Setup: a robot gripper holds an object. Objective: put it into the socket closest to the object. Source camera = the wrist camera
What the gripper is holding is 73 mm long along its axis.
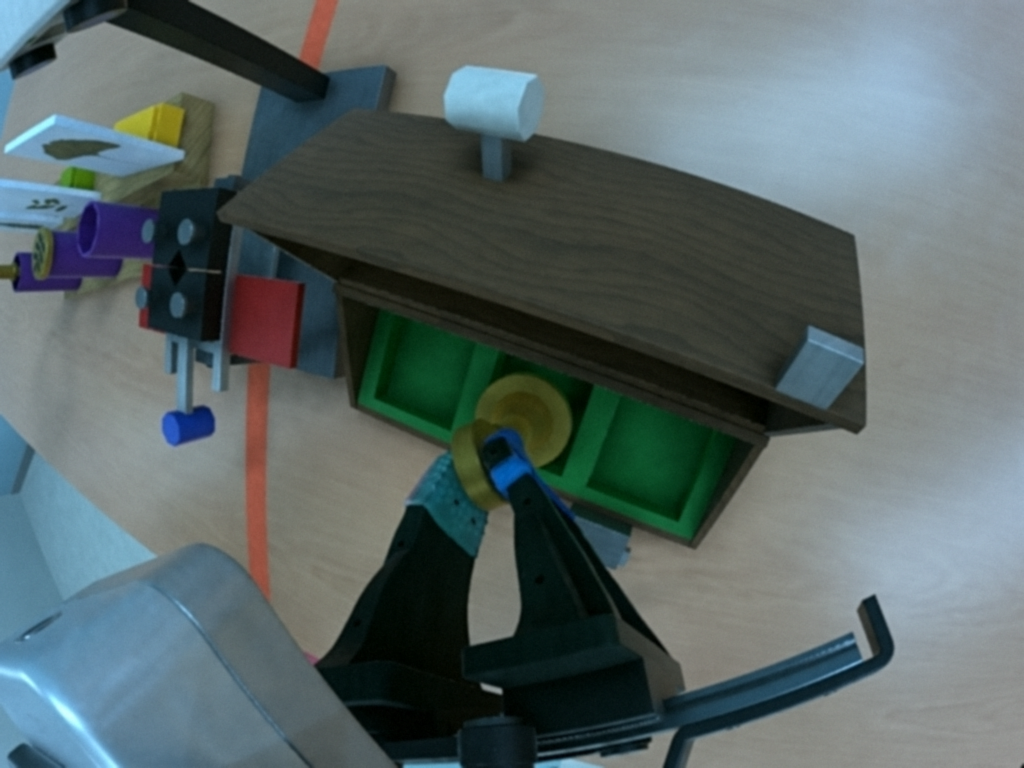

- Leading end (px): [524, 419]
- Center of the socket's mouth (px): [530, 413]
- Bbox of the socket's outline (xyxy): [471, 348, 595, 477]
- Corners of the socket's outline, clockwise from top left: [499, 348], [595, 383], [561, 477], [471, 440]
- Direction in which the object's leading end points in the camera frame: [0.23, -0.17, 0.96]
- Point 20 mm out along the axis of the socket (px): [516, 422]
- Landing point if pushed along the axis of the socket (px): [527, 417]

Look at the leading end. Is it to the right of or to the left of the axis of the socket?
Left

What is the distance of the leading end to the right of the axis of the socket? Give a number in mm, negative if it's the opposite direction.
-1.3

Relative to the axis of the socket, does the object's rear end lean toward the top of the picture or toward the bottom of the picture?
Down

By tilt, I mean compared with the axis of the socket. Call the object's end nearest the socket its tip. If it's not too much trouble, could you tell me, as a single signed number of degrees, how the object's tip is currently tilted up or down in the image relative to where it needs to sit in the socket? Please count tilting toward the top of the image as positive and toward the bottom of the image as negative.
+2.6°

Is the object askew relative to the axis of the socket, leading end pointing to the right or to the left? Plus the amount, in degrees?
4.7° left

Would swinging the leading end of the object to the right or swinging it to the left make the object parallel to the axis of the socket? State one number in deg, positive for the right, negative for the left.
+4.7

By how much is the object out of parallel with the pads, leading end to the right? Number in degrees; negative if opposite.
0.0

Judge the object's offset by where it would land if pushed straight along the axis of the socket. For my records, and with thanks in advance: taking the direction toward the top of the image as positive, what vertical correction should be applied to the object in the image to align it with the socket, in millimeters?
+1.6 mm
